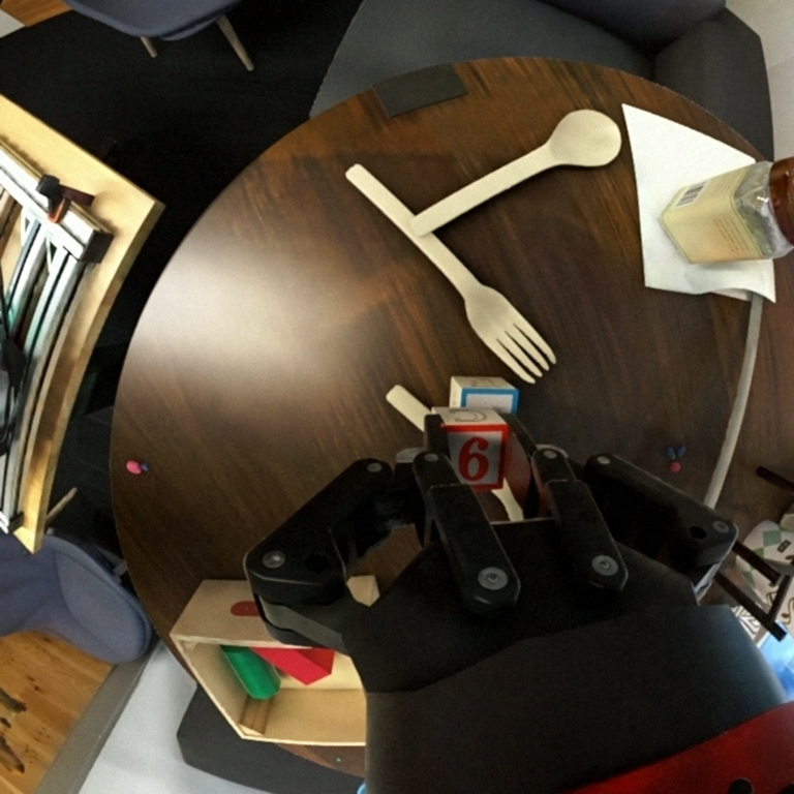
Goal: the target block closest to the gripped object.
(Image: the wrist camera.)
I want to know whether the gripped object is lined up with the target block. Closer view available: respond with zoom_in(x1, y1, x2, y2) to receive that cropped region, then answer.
zoom_in(360, 360, 540, 540)
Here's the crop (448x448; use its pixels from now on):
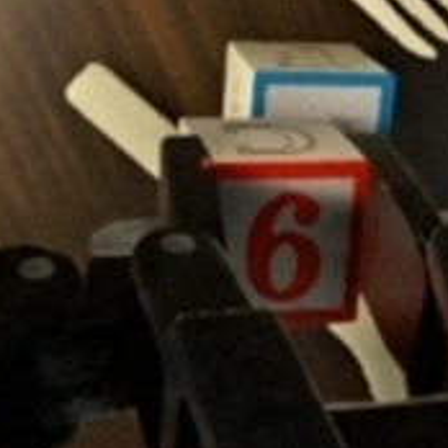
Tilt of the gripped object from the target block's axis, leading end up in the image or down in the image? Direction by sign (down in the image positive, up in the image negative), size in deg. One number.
0
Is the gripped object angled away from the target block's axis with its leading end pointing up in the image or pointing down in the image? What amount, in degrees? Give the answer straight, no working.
0°
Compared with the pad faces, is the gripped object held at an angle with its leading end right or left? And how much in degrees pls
0°
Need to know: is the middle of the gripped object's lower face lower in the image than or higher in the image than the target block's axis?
lower
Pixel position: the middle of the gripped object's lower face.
(250, 190)
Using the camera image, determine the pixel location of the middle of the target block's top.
(319, 143)
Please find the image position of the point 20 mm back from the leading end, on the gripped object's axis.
(268, 226)
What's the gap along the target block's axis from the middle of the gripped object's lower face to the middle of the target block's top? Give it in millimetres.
1.7 mm
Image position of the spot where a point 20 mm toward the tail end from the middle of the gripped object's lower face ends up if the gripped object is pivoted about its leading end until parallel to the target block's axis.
(268, 226)
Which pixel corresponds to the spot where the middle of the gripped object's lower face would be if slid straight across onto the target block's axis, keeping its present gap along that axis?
(321, 145)
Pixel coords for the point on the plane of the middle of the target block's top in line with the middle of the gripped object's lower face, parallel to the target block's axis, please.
(249, 187)
